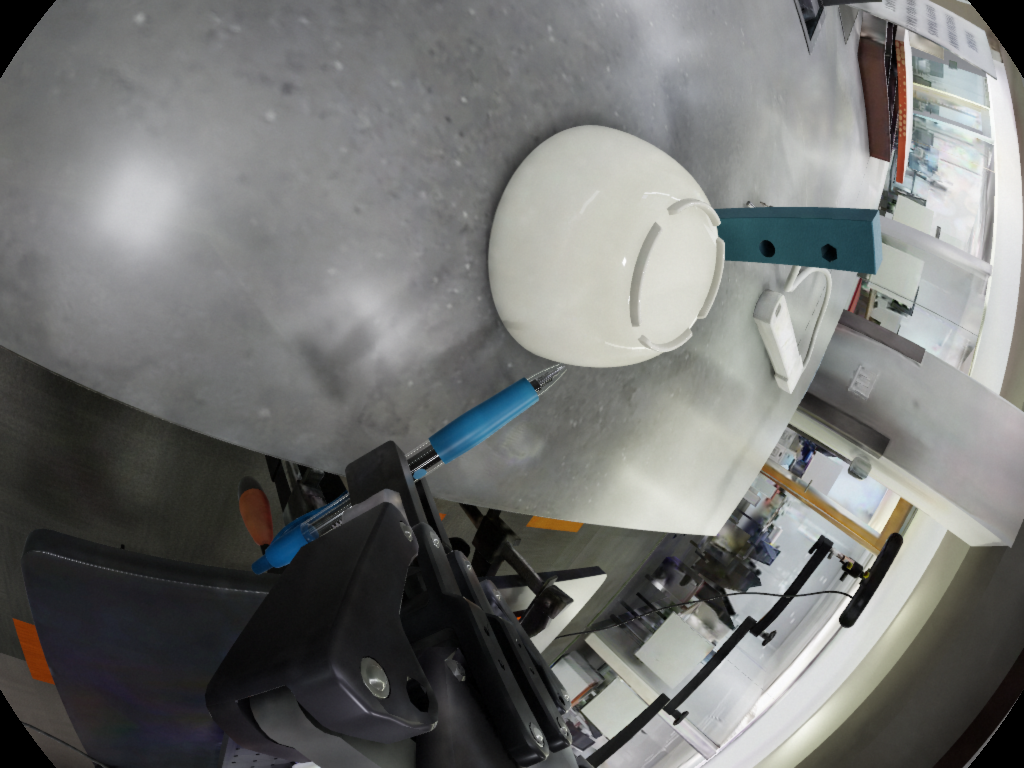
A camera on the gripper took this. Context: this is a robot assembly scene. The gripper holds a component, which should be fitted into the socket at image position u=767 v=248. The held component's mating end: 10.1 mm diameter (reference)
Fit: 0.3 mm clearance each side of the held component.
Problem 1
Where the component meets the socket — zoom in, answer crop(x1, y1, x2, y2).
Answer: crop(390, 110, 860, 580)
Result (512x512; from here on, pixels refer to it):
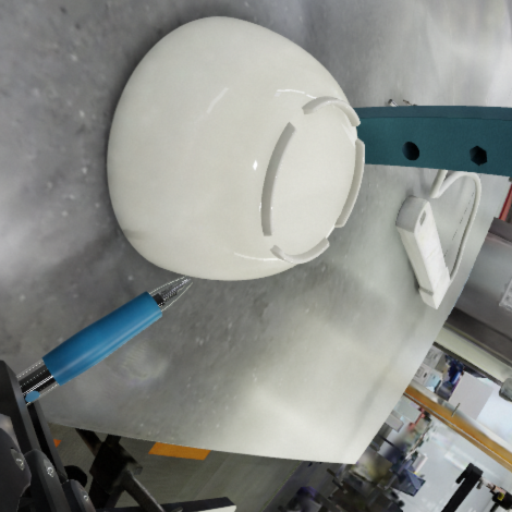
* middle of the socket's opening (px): (410, 151)
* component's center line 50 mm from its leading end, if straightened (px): (65, 368)

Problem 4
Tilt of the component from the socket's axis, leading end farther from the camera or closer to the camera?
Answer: closer

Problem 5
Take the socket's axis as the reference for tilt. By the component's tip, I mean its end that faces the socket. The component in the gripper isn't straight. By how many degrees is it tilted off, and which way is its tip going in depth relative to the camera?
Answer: 9°, tip toward the camera
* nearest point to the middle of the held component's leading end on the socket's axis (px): (211, 314)
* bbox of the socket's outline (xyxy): [402, 141, 419, 160]
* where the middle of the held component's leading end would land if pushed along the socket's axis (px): (397, 127)
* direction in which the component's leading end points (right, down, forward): [0.83, -0.54, 0.15]
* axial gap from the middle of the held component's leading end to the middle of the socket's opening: 153.0 mm
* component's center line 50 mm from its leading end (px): (62, 364)
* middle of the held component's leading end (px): (189, 279)
